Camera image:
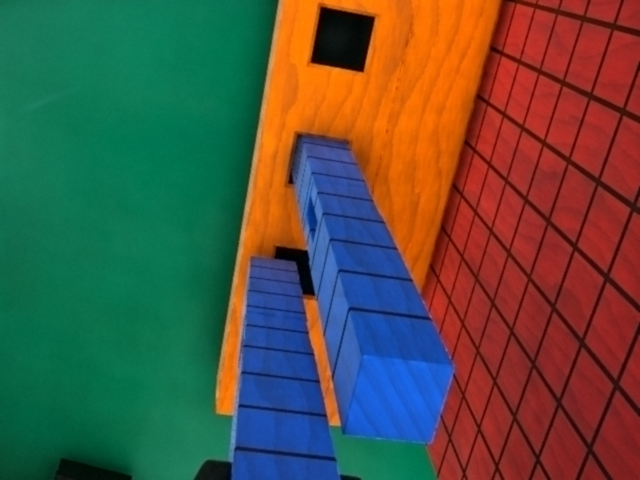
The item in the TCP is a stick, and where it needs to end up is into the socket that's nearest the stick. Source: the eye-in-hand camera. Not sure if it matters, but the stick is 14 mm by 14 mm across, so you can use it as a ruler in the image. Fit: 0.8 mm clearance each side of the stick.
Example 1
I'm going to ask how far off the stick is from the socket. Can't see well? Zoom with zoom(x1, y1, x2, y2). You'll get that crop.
zoom(140, 210, 350, 420)
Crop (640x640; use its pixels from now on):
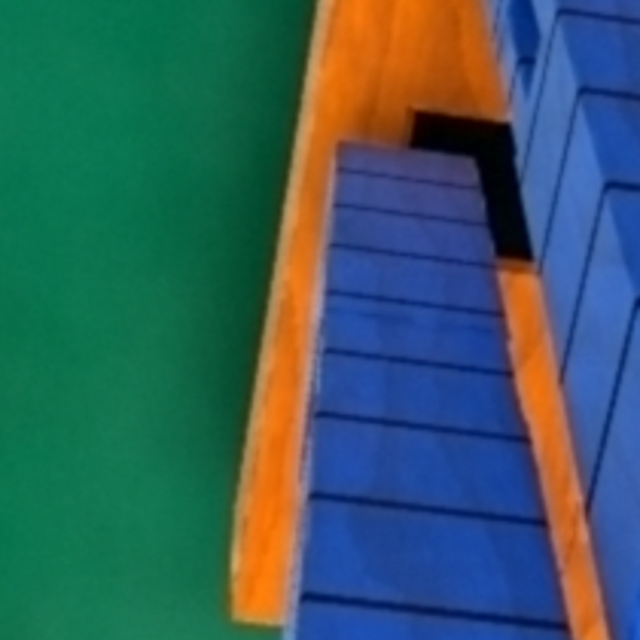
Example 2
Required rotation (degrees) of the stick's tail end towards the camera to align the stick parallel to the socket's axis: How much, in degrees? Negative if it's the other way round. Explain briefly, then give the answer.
If it were straight, the stick would be seen about 26° from end-on
It's seen about 14° from end-on
Its tail end leans 26 - 14 = 12° nearer to the camera, so its leading end points further from the camera
Final answer: -12
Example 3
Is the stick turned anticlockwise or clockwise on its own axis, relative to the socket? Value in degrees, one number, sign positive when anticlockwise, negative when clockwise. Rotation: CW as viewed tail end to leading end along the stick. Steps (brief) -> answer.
Across its leading end, its midline runs from [327, 206] to [464, 224]
Matched to the socket, that would run from [327, 205] to [464, 225]
So it's rolled about 1° anticlockwise
Final answer: 1
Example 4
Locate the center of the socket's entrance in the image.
[477, 191]
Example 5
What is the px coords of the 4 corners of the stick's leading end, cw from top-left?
[336, 138], [475, 157], [454, 291], [317, 272]
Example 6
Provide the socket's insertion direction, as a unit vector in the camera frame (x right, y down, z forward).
[-0.09, -0.39, 0.91]
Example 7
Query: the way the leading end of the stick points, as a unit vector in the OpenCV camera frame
[-0.08, -0.18, 0.98]
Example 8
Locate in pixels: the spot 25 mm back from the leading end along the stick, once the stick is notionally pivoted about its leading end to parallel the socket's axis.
[405, 338]
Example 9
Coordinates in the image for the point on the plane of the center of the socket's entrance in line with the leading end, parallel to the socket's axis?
[394, 196]
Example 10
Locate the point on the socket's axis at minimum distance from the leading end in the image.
[480, 210]
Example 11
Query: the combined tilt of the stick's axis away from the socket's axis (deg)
13
